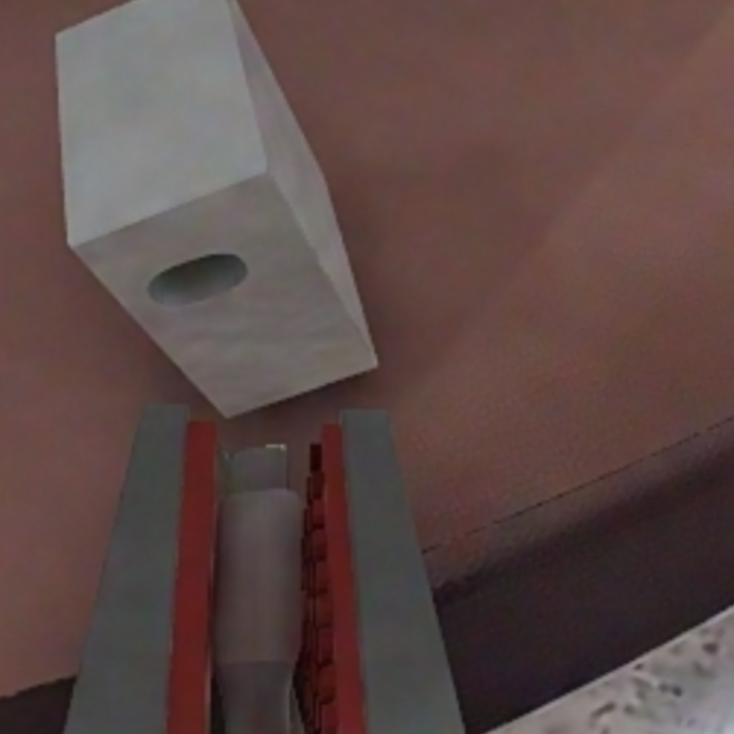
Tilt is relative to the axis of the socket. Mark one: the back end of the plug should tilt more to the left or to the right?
right

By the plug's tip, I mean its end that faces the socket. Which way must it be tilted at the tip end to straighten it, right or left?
left

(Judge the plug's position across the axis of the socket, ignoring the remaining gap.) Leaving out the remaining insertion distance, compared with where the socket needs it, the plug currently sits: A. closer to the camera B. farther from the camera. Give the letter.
B

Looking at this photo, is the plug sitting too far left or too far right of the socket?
It's sitting too far right.
